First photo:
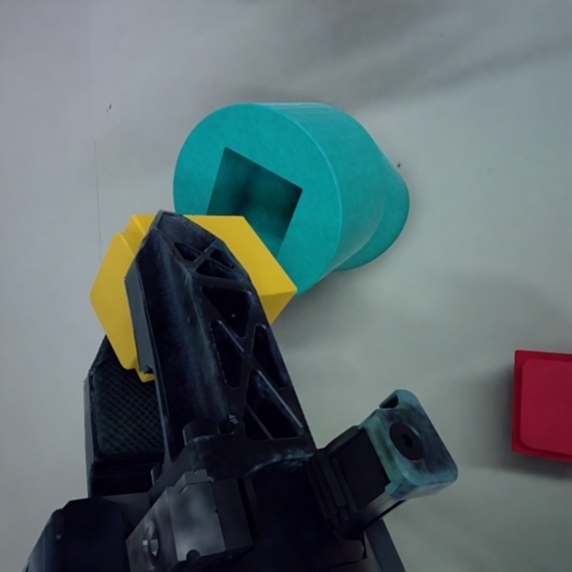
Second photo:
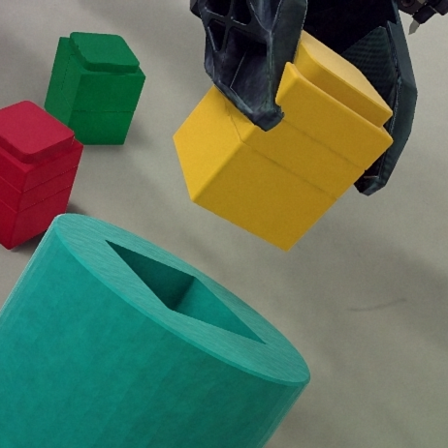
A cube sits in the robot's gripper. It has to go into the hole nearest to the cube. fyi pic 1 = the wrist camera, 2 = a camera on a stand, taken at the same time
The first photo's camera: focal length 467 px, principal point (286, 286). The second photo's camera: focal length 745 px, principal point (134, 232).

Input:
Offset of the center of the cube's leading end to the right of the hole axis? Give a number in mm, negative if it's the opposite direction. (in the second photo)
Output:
-3.9

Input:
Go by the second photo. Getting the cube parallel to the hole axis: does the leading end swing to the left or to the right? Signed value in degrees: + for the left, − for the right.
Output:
-8

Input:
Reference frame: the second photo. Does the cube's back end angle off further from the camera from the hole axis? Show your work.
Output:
If it were straight, the cube would be seen about 86° from end-on
It's seen about 70° from end-on
Its back end leans 86 - 70 = 16° nearer to the camera, so its leading end points further from the camera
Answer: No

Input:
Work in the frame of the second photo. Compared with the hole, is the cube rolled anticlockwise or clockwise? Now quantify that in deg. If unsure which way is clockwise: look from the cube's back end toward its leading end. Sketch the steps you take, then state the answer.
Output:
Across its leading end, its midline runs from (181, 166) to (272, 216)
Matched to the hole, that would run from (184, 174) to (268, 209)
So it's rolled about 13° clockwise
Answer: Clockwise, 13°

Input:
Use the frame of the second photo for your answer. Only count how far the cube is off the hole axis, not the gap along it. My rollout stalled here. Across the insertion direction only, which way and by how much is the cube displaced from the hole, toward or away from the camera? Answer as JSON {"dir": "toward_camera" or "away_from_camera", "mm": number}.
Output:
{"dir": "away_from_camera", "mm": 22.6}

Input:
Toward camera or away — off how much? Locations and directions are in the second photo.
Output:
22.6 mm away from the camera.

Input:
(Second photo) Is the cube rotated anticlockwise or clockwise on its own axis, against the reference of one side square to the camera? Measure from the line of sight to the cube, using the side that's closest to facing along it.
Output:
Anticlockwise
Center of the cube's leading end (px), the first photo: (244, 285)
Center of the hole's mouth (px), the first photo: (248, 209)
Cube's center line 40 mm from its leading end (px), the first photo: (131, 300)
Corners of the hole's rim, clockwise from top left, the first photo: (224, 146), (303, 188), (271, 270), (202, 227)
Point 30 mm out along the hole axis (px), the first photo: (196, 228)
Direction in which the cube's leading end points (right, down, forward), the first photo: [0.67, -0.10, 0.74]
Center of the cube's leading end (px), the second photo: (228, 192)
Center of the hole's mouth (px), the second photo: (184, 291)
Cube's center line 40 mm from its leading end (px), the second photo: (331, 74)
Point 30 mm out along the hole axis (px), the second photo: (251, 185)
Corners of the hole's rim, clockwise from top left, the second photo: (103, 238), (196, 277), (267, 345), (168, 309)
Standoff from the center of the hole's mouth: 24.3 mm
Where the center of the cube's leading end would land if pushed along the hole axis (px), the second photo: (180, 268)
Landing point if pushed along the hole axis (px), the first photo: (281, 264)

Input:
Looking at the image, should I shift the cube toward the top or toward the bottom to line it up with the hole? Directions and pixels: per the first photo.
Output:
Shift it toward the top of the image.

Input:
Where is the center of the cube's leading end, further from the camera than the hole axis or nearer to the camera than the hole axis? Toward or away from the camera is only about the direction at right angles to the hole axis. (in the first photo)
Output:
Nearer

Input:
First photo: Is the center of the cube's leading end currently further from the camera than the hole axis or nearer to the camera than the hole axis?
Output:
Nearer
